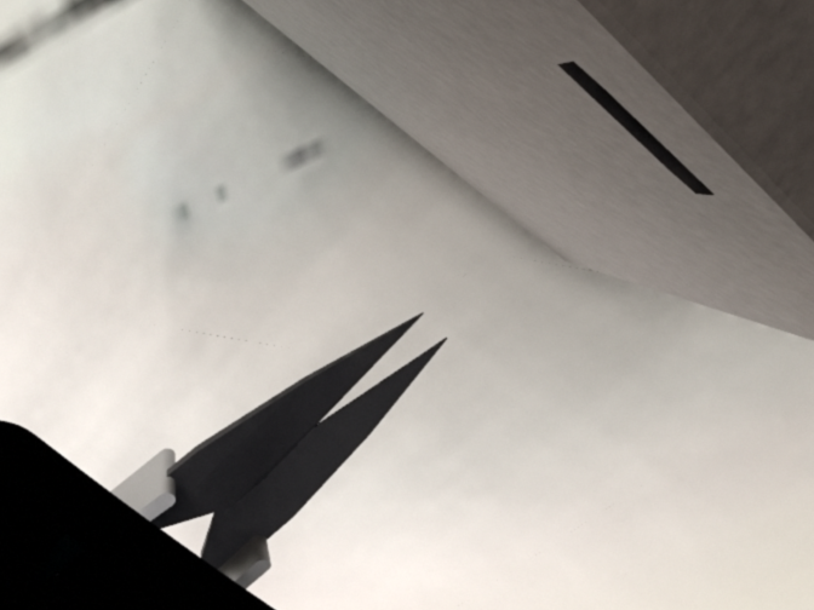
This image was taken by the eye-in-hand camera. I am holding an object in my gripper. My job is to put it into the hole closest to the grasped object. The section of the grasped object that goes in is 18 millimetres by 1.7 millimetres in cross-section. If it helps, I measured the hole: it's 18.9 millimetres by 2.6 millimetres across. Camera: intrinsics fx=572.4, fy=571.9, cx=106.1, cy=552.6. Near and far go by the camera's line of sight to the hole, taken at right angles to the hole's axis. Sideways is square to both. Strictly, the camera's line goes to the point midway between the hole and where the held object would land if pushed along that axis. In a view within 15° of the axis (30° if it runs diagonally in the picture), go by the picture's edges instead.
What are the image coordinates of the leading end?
(435, 325)

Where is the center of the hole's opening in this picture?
(639, 132)

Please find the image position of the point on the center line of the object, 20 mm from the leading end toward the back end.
(283, 451)

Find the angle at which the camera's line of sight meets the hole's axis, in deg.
74

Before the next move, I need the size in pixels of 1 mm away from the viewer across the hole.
4.9

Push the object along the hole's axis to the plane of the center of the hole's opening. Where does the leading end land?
(614, 117)

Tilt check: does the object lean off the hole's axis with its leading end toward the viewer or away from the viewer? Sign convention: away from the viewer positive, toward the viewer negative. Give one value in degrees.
-1

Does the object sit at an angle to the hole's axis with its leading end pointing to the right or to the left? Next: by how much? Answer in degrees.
12° right

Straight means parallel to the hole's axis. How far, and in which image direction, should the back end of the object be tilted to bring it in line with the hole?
12° to the right

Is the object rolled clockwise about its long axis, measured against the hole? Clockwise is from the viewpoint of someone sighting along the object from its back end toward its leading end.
yes
